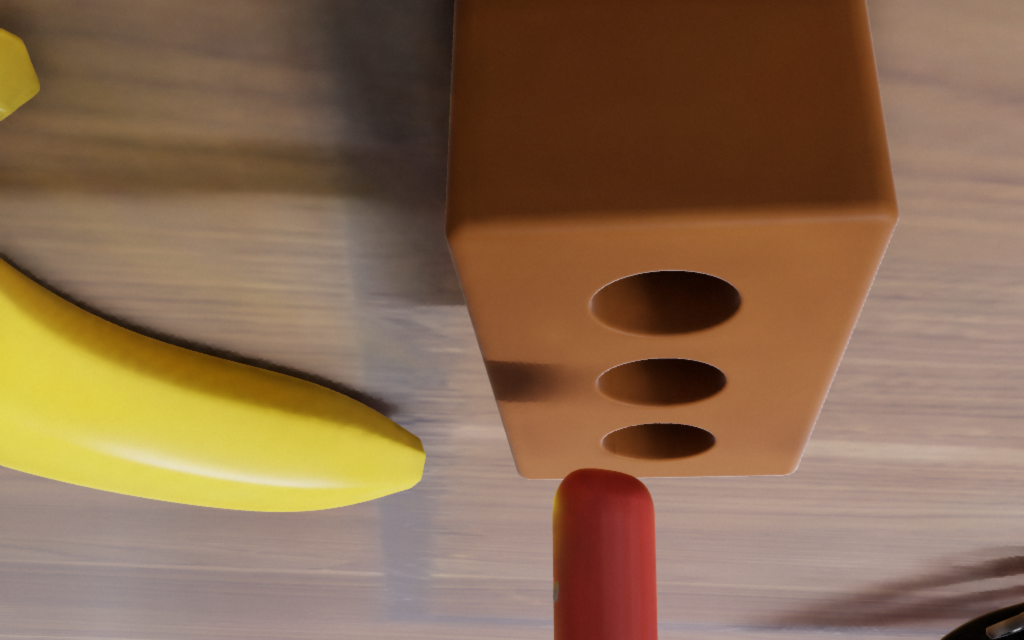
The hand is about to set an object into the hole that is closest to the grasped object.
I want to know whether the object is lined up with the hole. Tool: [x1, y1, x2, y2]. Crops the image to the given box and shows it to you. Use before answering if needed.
[400, 220, 820, 640]
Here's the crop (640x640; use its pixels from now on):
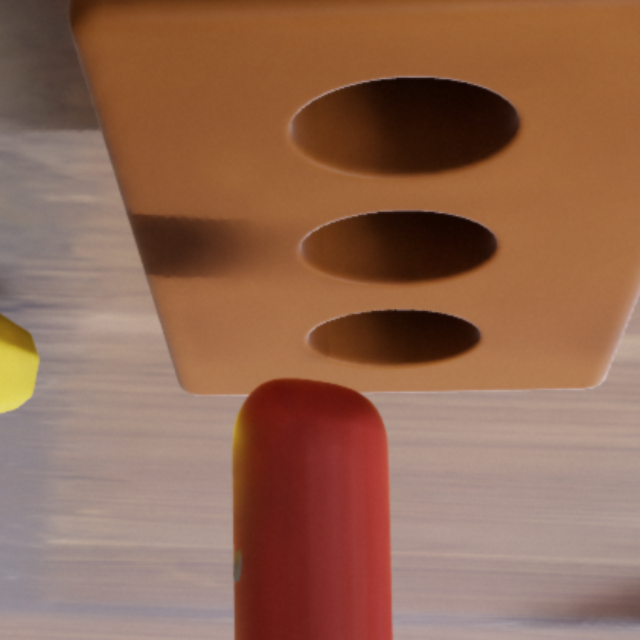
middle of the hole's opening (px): [397, 249]
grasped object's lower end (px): [308, 386]
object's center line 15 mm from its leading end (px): [298, 537]
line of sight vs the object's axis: 71°
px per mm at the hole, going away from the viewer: 3.7
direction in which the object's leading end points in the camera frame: [0.10, -0.89, 0.44]
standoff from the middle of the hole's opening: 1.5 cm
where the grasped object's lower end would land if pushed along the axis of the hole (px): [305, 244]
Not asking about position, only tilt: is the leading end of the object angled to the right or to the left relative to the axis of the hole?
right
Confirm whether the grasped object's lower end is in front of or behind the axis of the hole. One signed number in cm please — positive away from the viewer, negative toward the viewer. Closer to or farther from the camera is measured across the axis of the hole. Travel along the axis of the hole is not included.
-0.2
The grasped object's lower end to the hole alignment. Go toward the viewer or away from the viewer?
away
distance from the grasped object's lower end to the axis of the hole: 1.0 cm
